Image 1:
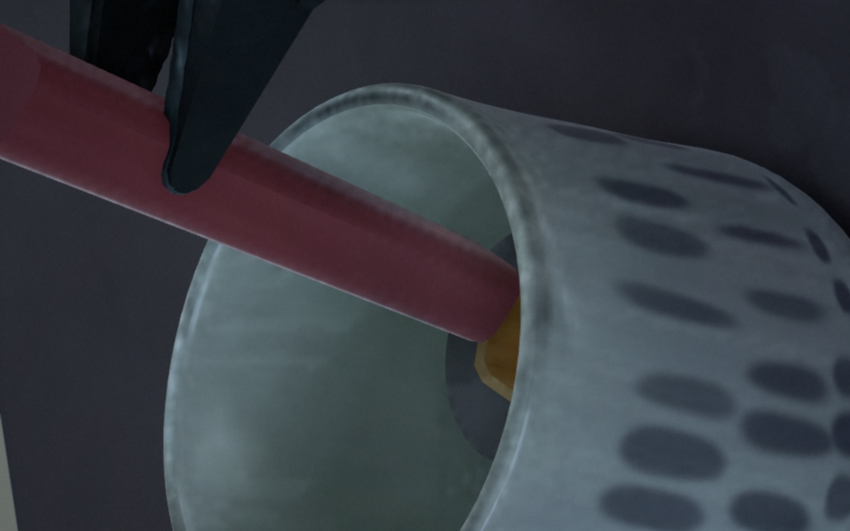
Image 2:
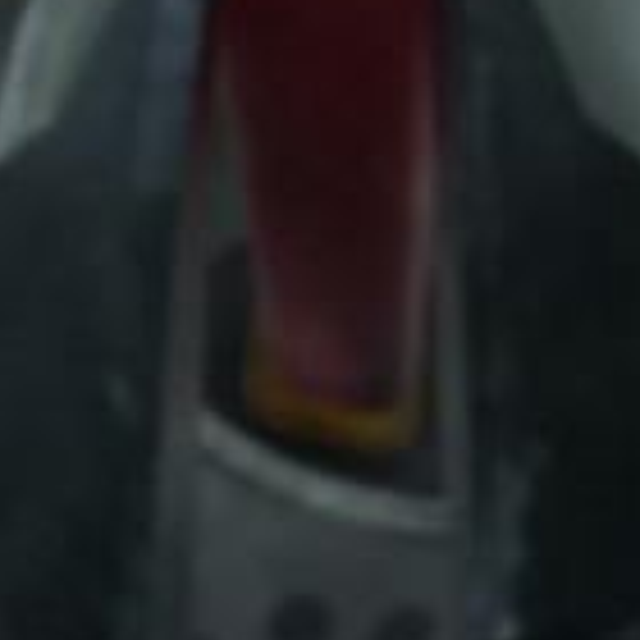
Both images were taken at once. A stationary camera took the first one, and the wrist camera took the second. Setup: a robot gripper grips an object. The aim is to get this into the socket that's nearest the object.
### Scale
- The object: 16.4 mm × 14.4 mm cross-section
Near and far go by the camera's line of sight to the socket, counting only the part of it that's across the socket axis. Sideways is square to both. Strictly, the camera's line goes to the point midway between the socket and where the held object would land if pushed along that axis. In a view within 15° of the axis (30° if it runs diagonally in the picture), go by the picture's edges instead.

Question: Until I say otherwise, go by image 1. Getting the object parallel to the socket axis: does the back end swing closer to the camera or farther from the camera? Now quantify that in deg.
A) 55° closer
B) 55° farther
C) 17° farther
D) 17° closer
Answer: C
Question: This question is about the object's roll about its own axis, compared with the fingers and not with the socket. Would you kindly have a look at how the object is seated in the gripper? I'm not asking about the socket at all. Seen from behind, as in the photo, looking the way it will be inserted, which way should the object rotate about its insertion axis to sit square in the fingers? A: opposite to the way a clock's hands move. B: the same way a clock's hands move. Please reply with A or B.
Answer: A
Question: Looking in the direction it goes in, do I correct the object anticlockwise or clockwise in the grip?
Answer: anticlockwise
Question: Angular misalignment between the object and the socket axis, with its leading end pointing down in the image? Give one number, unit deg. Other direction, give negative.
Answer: 4
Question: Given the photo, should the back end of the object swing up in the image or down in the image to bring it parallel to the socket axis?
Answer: down
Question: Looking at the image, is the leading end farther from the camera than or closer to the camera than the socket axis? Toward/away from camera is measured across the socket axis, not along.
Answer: closer
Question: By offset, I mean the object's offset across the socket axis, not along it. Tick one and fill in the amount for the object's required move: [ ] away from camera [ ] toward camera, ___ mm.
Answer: Away from camera, 4.3 mm
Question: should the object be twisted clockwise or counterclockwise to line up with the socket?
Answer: counterclockwise
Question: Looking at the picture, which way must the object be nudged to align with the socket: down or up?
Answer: Down
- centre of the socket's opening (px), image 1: [526, 342]
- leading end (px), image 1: [473, 291]
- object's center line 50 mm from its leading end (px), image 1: [305, 219]
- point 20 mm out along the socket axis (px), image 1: [441, 319]
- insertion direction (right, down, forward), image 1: [0.75, 0.21, 0.63]
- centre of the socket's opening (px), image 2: [336, 368]
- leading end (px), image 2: [346, 350]
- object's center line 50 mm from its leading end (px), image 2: [335, 161]
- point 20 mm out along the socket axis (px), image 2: [379, 299]
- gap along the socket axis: 18.4 mm
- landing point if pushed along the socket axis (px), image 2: [308, 410]
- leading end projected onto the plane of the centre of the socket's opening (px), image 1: [551, 312]
